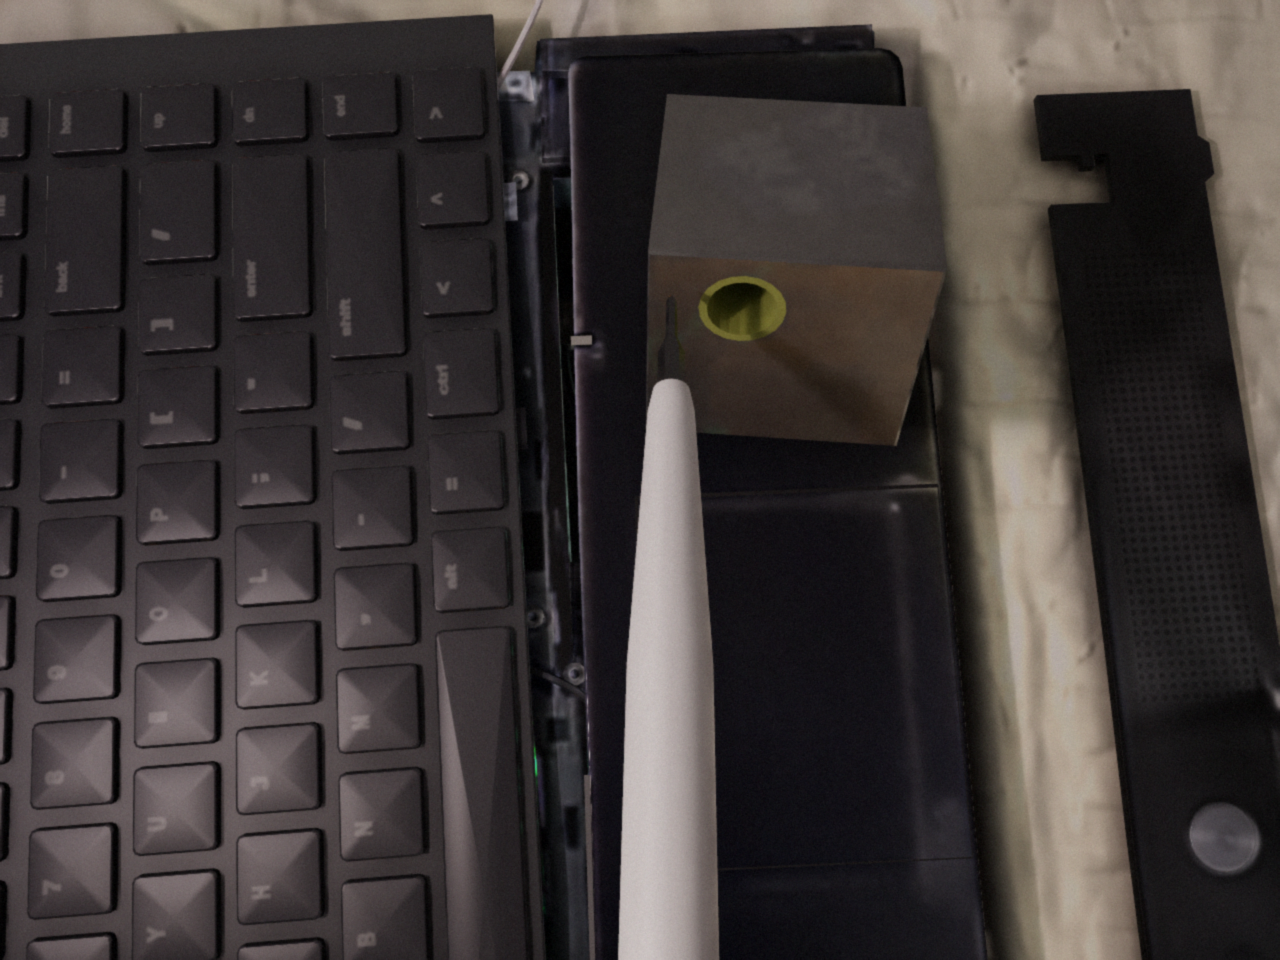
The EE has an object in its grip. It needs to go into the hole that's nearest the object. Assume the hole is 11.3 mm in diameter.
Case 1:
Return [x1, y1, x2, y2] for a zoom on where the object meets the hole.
[500, 130, 870, 500]
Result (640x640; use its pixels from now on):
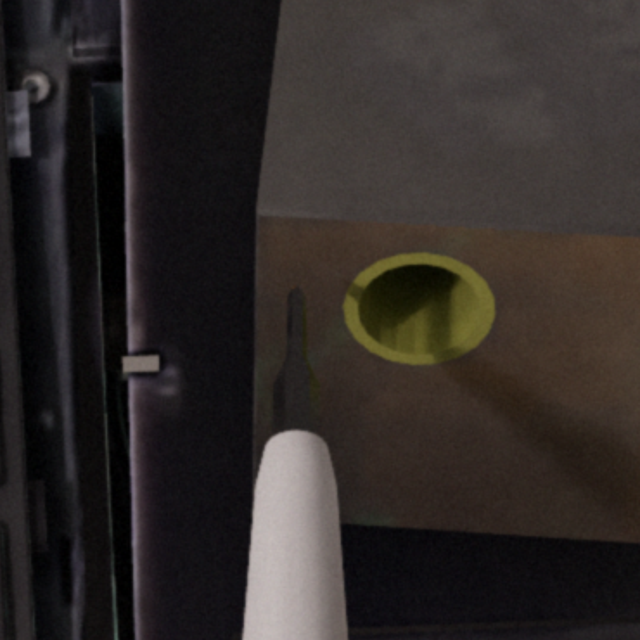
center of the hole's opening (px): [419, 310]
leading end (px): [297, 282]
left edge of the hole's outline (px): [357, 306]
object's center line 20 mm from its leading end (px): [296, 457]
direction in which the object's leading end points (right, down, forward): [0.02, -0.81, 0.58]
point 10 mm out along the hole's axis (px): [415, 388]
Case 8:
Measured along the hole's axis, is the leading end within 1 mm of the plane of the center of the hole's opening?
no
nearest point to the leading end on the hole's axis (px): [417, 341]
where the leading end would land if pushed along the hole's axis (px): [300, 251]
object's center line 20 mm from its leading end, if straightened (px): [280, 449]
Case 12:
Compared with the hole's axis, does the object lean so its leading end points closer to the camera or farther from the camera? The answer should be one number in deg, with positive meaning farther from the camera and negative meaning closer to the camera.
-3
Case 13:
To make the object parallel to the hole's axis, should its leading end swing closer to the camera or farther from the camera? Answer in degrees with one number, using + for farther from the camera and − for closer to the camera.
3
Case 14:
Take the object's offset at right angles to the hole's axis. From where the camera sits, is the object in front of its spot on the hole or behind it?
in front
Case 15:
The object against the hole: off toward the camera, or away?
toward the camera
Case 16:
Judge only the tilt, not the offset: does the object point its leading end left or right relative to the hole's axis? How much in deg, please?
4° left
